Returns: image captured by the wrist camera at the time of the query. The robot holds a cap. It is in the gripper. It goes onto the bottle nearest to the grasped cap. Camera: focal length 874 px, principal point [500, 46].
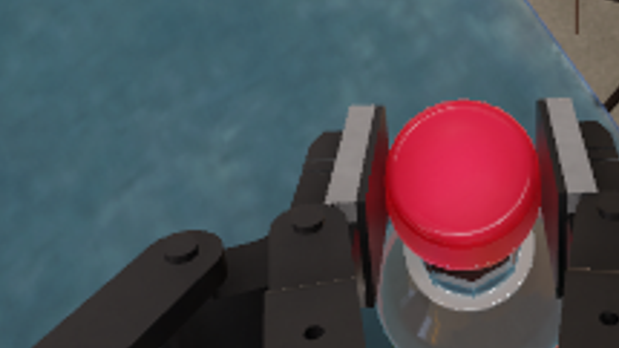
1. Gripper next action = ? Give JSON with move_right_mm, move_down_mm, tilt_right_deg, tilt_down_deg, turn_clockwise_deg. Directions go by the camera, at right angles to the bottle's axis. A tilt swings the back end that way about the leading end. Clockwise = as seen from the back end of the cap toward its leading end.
{"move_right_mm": 0.0, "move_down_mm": 3.7, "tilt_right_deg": -1, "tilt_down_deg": 2, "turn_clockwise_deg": 0}
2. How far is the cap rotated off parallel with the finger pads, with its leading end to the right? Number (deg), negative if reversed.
0
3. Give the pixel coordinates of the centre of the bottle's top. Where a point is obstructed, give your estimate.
[466, 229]
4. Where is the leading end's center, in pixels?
[464, 193]
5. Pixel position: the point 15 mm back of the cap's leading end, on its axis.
[462, 172]
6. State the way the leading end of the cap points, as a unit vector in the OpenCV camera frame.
[-0.02, 0.42, 0.91]
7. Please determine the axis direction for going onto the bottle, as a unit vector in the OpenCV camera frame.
[0.00, 0.40, 0.92]
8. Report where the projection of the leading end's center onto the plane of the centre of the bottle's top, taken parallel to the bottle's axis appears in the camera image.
[467, 212]
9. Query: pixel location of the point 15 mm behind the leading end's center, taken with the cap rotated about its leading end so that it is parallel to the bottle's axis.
[461, 174]
